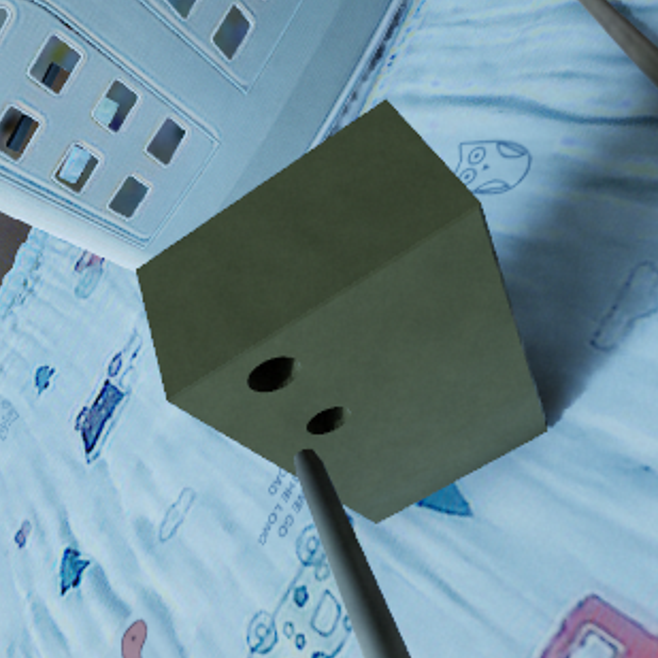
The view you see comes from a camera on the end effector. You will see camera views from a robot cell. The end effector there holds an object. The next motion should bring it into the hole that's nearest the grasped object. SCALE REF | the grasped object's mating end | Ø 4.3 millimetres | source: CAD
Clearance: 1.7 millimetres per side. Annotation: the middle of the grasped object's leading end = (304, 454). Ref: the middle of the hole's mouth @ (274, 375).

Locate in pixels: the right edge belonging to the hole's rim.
(300, 364)
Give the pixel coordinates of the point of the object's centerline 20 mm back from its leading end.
(371, 619)
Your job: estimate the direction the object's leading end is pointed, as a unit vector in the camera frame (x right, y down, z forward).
[-0.32, -0.68, 0.66]
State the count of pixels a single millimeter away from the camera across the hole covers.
4.1
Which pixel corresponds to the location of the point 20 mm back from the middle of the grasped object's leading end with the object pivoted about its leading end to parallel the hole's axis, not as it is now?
(370, 622)
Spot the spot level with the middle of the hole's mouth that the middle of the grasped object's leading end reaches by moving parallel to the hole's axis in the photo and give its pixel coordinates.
(274, 378)
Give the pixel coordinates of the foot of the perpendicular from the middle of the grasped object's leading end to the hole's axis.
(304, 451)
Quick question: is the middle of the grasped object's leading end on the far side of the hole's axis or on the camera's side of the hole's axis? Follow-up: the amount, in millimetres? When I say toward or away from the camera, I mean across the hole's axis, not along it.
Far side, 1 mm
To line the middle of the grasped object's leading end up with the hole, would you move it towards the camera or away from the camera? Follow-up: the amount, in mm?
Towards, 1 mm
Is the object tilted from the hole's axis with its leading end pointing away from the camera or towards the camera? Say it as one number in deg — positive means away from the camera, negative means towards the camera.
2.9
